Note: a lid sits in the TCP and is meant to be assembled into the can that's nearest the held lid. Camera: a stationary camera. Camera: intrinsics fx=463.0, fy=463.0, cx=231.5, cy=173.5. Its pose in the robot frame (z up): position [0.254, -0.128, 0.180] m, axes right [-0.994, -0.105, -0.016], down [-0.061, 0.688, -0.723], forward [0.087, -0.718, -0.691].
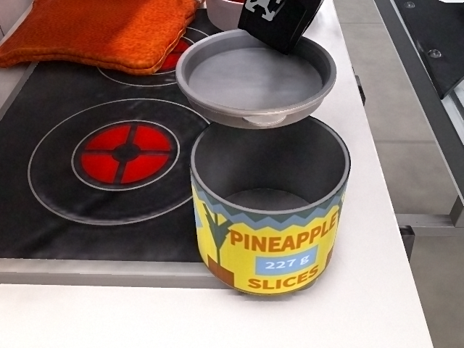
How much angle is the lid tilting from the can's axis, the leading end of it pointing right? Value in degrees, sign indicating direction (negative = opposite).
0

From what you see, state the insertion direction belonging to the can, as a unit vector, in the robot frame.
[0.00, 0.00, -1.00]

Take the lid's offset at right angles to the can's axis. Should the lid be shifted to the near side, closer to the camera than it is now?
Yes

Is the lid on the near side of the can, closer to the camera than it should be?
No

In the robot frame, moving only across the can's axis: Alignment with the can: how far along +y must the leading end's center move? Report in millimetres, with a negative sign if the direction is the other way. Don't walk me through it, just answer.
+27.4

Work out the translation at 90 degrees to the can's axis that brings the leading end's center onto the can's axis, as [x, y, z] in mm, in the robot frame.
[-7.7, 27.4, 0.0]

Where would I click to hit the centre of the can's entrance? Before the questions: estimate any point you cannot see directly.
[269, 154]

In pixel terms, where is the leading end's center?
[255, 86]

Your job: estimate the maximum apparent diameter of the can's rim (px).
151 px

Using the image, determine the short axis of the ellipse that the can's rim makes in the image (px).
99 px

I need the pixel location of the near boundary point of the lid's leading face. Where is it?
[252, 129]

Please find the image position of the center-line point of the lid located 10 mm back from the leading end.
[255, 65]

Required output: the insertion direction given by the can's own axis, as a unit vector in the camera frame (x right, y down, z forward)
[0.02, 0.72, 0.69]

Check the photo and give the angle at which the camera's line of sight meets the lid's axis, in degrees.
57 deg

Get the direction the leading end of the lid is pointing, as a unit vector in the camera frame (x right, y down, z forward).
[0.02, 0.72, 0.69]

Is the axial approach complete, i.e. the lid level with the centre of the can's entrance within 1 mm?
no

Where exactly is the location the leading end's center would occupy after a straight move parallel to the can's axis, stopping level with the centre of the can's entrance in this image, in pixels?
[254, 112]

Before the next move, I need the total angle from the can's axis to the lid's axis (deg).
0 deg
